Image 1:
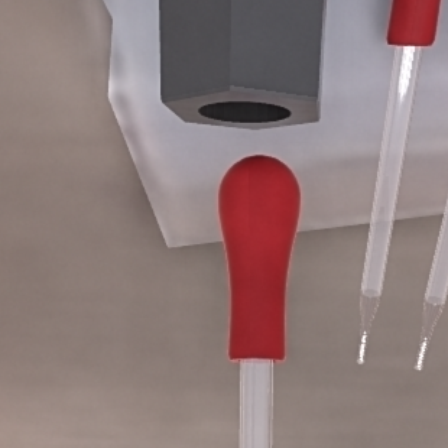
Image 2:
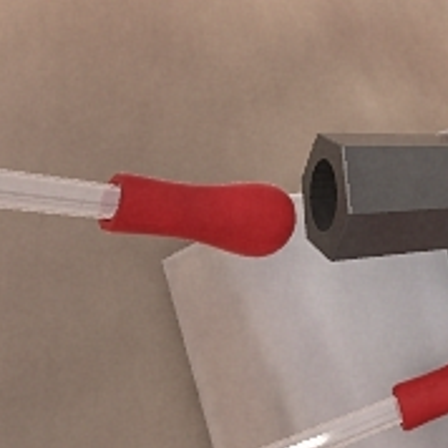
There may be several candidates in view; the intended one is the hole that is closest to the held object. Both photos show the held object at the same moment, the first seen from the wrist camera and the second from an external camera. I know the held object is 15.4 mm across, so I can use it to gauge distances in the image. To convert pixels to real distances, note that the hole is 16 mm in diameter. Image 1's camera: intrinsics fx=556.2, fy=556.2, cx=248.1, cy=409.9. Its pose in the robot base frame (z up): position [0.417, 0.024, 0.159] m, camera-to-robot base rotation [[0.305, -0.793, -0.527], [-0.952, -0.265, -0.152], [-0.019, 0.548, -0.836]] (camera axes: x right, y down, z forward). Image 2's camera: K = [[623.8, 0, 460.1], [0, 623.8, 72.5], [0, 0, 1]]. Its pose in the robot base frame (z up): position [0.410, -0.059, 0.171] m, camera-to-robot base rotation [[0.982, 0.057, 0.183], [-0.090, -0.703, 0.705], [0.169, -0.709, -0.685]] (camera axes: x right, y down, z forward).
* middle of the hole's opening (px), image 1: (244, 113)
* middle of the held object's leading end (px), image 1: (259, 159)
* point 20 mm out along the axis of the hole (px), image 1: (242, 234)
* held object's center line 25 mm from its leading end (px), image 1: (257, 293)
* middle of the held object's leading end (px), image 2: (289, 223)
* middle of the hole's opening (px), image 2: (322, 194)
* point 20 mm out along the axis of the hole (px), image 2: (230, 199)
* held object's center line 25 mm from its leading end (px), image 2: (179, 210)
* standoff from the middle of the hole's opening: 6.5 mm
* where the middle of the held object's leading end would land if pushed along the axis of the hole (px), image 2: (317, 221)
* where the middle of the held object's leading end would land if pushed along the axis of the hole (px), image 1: (261, 121)

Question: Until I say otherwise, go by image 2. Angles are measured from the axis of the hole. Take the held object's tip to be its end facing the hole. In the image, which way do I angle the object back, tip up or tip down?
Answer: Tip up

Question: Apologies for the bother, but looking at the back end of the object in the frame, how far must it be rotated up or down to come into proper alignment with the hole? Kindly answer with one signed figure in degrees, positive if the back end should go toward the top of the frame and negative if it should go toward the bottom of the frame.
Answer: -10°

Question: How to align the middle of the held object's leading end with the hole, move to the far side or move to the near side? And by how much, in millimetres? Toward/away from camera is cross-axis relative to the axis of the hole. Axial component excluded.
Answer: near side, 3.3 mm

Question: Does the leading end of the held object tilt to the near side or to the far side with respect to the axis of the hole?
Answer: far side

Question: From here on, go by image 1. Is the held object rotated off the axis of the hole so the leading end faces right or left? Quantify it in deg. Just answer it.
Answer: left, 1°
